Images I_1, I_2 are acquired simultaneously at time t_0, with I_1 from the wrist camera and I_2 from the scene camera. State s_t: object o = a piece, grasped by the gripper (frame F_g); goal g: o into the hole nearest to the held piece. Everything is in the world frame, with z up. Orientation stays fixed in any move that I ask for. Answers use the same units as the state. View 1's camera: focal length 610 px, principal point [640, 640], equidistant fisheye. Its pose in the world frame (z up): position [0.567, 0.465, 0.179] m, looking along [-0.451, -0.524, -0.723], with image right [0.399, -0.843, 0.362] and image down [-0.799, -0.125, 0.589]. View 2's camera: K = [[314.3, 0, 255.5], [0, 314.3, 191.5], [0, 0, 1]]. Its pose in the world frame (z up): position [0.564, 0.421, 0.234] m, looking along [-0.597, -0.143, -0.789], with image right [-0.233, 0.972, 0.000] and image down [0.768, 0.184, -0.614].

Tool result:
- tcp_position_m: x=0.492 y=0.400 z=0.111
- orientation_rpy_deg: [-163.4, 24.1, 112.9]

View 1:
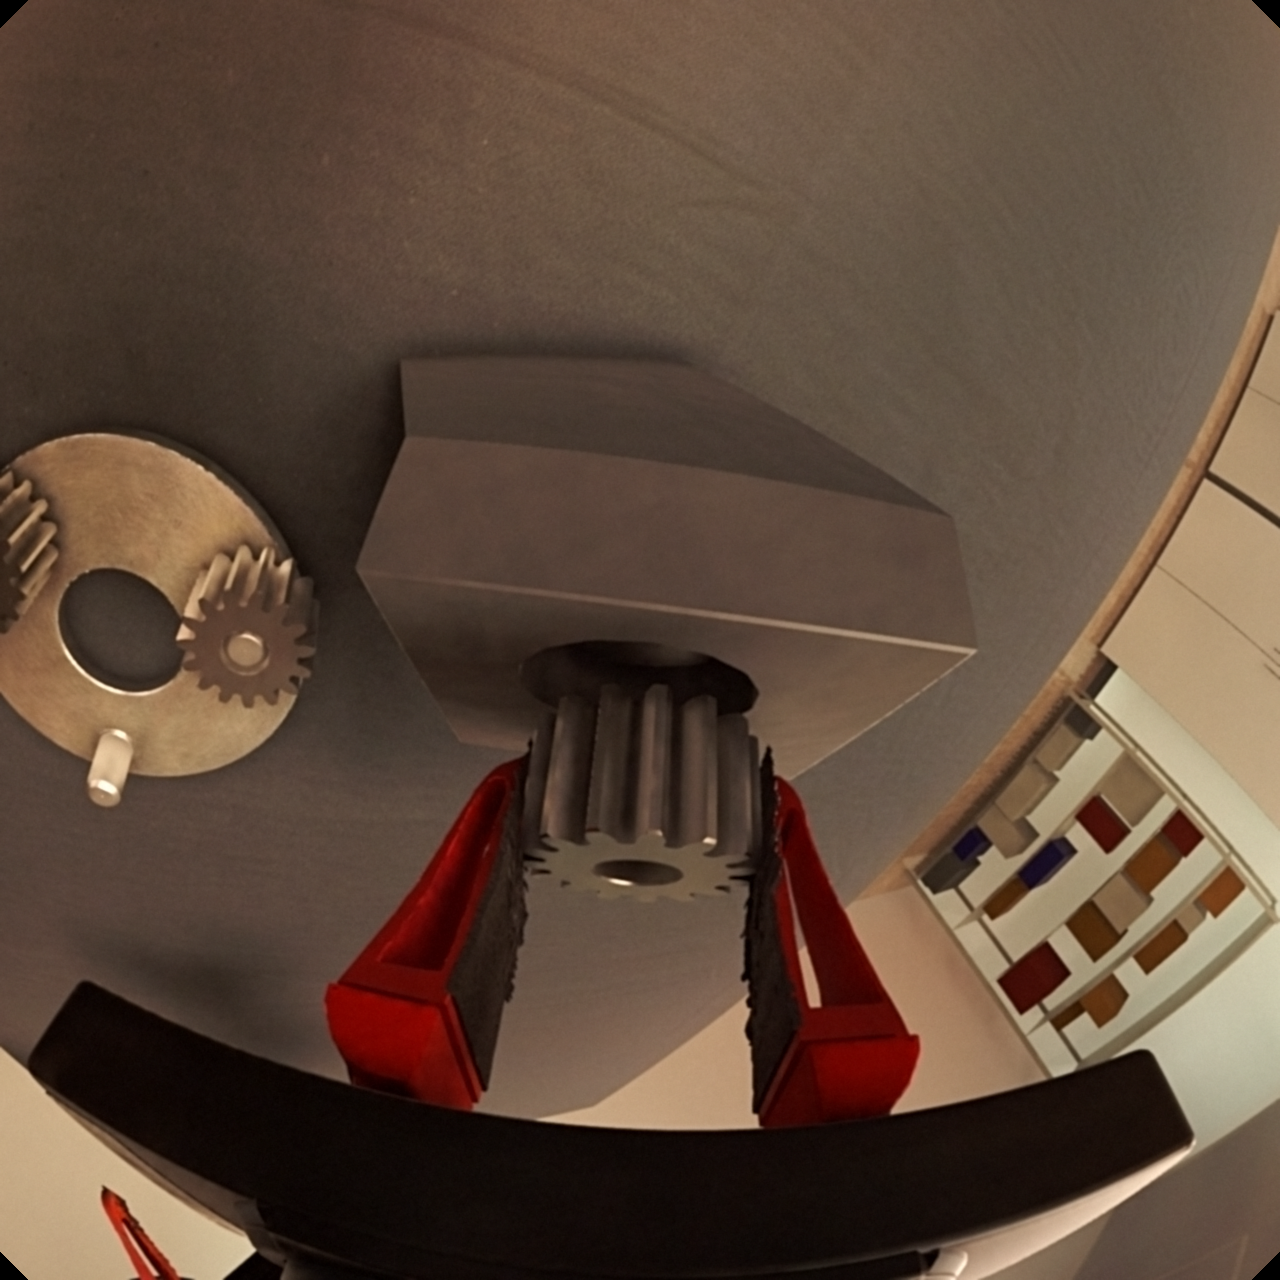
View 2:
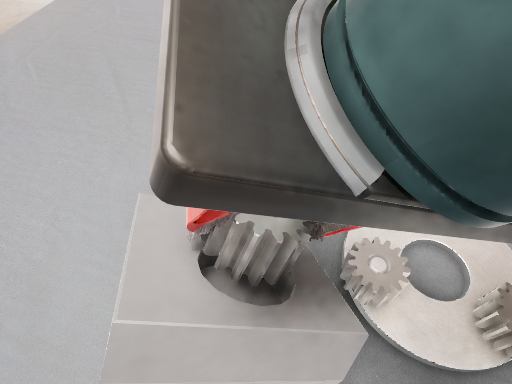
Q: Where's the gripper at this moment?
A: x=0.492 y=0.400 z=0.111
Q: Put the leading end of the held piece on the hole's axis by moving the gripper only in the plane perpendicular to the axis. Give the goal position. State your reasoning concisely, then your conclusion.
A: Now at x=0.492 y=0.400 z=0.111
Move by x=0.002 y=0.004 z=0.000
x: 0.492 + 0.002 = 0.494
y: 0.400 + 0.004 = 0.404
z: 0.111 + 0.000 = 0.111
So: x=0.494 y=0.404 z=0.111
